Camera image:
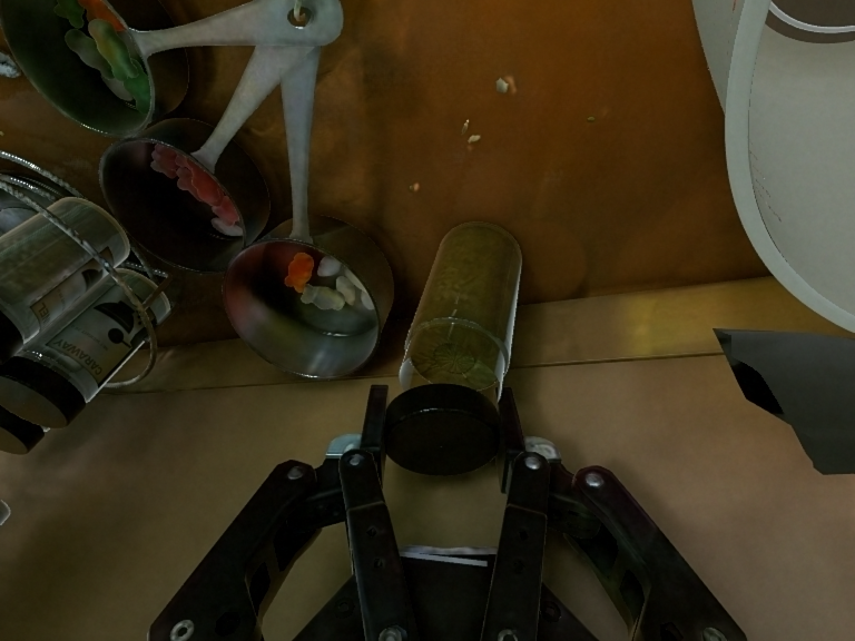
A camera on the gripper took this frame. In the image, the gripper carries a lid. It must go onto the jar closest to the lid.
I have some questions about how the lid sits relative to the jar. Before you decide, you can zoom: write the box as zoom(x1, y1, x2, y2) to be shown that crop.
zoom(380, 260, 590, 470)
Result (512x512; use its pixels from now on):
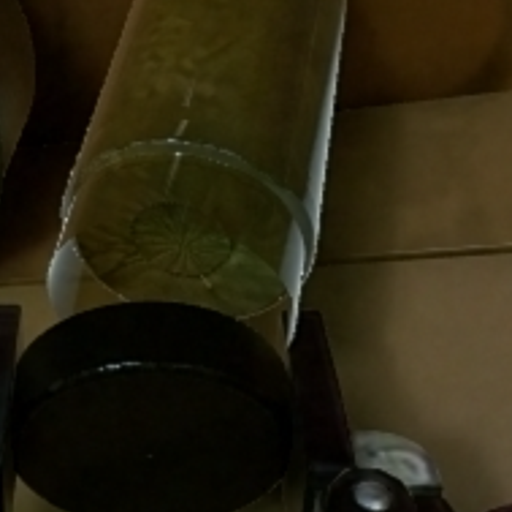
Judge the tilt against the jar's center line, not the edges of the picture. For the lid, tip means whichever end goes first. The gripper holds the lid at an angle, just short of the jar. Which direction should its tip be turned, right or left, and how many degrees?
Right, 12 degrees
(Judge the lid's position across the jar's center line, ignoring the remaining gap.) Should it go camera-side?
Yes.
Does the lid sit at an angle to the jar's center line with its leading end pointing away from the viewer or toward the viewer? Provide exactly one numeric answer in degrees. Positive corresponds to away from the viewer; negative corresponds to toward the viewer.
+2
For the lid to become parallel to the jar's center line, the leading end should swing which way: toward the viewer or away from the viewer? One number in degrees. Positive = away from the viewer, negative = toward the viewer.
-2
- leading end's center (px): (149, 389)
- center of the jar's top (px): (183, 247)
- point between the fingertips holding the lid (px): (149, 346)
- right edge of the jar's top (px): (293, 274)
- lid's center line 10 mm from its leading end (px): (150, 442)
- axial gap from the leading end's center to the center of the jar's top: 19.1 mm
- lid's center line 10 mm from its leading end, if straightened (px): (137, 441)
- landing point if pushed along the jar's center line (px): (171, 299)
